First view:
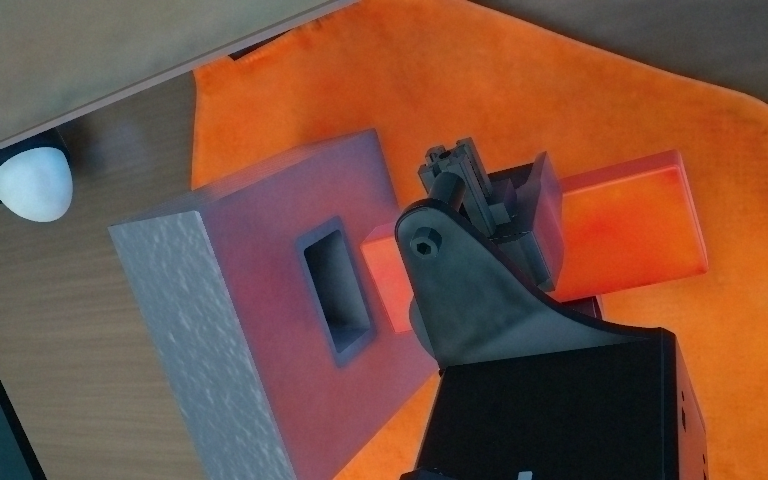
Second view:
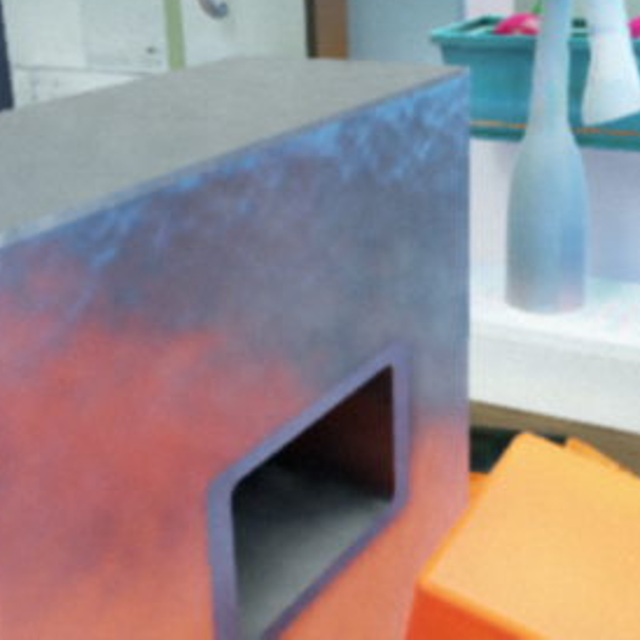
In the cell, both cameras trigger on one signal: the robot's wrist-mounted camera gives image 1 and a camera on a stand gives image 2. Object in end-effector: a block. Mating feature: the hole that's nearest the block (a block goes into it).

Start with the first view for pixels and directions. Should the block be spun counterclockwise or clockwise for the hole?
Clockwise
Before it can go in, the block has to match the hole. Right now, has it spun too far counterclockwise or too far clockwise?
counterclockwise
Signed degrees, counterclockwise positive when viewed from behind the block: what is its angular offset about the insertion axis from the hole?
+3
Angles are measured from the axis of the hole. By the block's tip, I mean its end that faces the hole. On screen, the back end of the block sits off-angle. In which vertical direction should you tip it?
Down
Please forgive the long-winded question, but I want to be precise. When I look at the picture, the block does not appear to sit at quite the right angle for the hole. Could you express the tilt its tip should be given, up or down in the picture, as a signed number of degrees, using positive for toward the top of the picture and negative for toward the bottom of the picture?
+7°
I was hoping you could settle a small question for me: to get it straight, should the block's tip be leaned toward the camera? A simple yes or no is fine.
No
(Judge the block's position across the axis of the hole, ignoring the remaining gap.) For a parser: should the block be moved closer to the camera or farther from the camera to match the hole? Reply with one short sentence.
It should be moved closer to the camera.
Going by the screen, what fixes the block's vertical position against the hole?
Bring it lower
